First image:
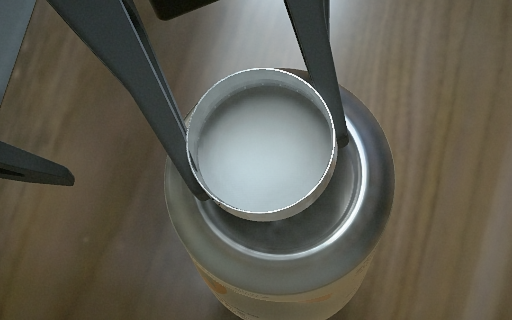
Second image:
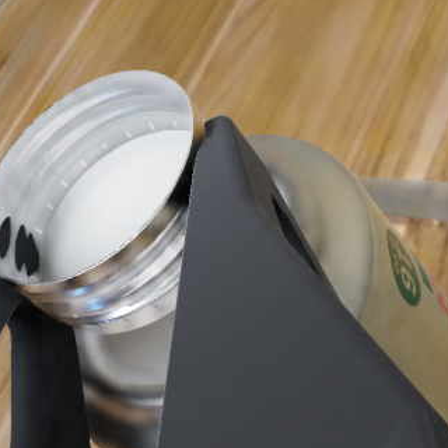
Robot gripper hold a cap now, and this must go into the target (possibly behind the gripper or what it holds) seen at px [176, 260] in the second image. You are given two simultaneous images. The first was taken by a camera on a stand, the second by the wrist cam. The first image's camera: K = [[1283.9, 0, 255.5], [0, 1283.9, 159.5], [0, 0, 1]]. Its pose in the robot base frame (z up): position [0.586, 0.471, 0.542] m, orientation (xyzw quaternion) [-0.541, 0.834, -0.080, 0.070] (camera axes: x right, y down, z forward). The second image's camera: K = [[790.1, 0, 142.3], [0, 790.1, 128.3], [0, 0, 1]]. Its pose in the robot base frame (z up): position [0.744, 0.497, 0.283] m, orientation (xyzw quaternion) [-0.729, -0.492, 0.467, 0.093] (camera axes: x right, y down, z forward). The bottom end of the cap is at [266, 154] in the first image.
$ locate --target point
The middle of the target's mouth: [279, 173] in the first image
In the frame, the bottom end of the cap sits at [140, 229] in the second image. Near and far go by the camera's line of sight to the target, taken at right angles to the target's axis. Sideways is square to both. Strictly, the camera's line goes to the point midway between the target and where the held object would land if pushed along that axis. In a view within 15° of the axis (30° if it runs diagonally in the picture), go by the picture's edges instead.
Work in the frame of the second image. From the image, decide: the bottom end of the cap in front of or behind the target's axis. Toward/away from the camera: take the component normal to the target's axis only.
In front
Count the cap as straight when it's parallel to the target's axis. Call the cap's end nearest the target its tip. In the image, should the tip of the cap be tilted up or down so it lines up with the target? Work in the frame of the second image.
up
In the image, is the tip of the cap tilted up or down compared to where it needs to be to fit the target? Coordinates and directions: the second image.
down
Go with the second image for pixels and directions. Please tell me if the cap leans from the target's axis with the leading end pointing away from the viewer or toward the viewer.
Away
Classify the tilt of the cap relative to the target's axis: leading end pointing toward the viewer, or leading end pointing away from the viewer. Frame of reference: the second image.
Away
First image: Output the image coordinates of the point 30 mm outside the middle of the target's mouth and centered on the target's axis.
[277, 150]
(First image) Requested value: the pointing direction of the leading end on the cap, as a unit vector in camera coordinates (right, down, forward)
[0.11, 0.21, 0.97]
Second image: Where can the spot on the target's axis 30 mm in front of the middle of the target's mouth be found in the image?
[66, 162]
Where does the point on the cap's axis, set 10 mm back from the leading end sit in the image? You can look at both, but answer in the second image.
[105, 195]
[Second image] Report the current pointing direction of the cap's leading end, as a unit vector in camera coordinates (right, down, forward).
[0.53, 0.61, 0.60]
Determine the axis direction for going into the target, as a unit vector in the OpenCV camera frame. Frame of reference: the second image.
[0.59, 0.59, 0.55]
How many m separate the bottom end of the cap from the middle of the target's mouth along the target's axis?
0.0136 m
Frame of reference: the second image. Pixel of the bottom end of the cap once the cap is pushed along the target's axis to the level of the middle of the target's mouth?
[187, 271]
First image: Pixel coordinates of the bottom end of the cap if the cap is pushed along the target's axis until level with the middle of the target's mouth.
[268, 164]
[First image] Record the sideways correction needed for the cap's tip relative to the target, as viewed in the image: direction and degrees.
Left, 5°
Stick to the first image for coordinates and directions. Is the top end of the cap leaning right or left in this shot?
Left.
